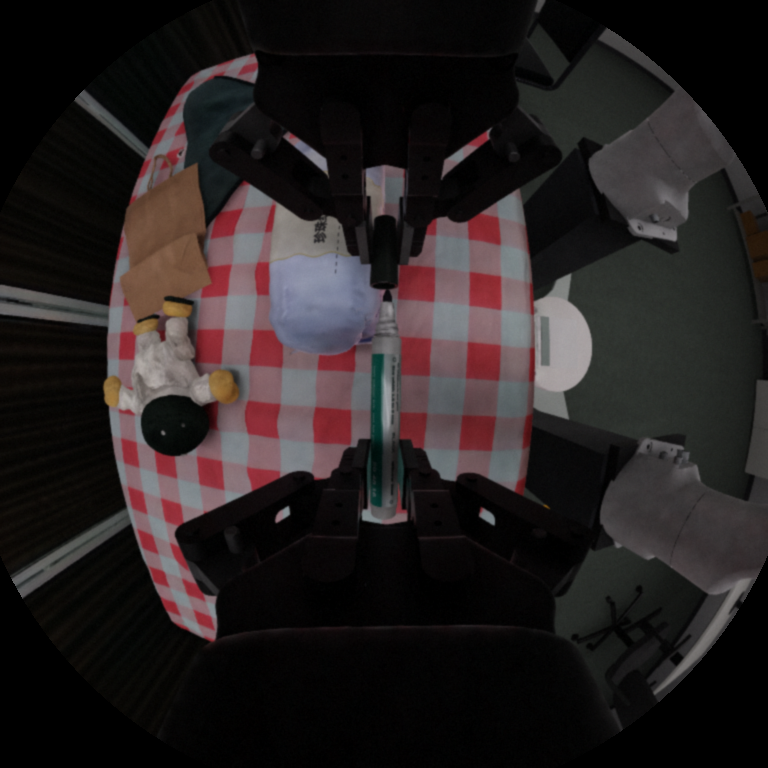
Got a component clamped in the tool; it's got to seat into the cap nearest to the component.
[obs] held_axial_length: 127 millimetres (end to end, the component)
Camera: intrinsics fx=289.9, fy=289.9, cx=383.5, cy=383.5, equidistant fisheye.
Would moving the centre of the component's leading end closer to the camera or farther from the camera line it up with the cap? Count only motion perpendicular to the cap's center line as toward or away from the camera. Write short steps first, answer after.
Leading end at x=387, y=289, cap at x=384, y=286
Gap along the axis ≈ 4.0 mm
Pushed straight in, it lands at x=387, y=282
Its miss has a component of 3.6 px closer to the camera
Scale that way ≈ 0.5 px/mm
Offset = 3.6 / 0.5 = 7.2 mm
So: farther
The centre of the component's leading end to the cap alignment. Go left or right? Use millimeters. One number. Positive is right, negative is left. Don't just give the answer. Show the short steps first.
Leading end at x=387, y=289, cap at x=384, y=286
Gap along the axis ≈ 4.0 mm
Pushed straight in, it lands at x=387, y=282
Its miss has a component of 3.5 px right
Scale that way ≈ 1.8 px/mm
Offset = 3.5 / 1.8 = 1.9 mm
So: -1.9
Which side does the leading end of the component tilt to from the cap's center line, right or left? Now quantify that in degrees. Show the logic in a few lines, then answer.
Leading end at x=387, y=289
50 mm back along its center line: x=386, y=382
If it were straight, that would be at x=386, y=382
The difference has a component of 0.3 px left
At about 1.89 px/mm, that's 0.3 / 1.89 = 0.2 mm
Its back end leans asin(0.2 / 50) = 0° that way
So: 0°
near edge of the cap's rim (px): x=384, y=283
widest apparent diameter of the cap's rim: 22 px
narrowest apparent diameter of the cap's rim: 6 px
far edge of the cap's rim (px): x=384, y=289
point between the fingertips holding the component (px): x=384, y=460
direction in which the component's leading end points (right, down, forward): [0.02, -1.00, -0.05]
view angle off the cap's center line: 74°
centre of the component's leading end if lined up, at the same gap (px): x=383, y=292
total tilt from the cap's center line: 1°
